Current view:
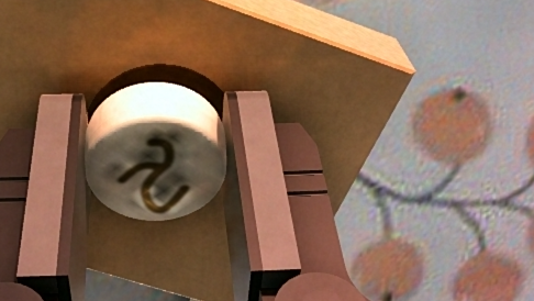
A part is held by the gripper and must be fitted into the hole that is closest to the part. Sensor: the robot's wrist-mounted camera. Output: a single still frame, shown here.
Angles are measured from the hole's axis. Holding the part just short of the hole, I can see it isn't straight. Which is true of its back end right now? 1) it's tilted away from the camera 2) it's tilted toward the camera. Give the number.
1

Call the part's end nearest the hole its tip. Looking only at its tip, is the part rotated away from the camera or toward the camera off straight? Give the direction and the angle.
Toward the camera, 10°

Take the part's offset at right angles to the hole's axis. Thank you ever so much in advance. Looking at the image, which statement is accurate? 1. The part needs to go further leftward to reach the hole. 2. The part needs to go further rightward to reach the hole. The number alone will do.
2

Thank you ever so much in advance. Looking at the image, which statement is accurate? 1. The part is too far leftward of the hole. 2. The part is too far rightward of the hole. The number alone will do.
1

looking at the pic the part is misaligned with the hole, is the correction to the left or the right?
to the right

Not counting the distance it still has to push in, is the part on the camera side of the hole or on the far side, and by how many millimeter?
On the camera side, 1.5 mm.

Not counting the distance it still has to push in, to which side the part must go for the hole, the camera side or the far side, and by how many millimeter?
To the far side, 1.5 mm.
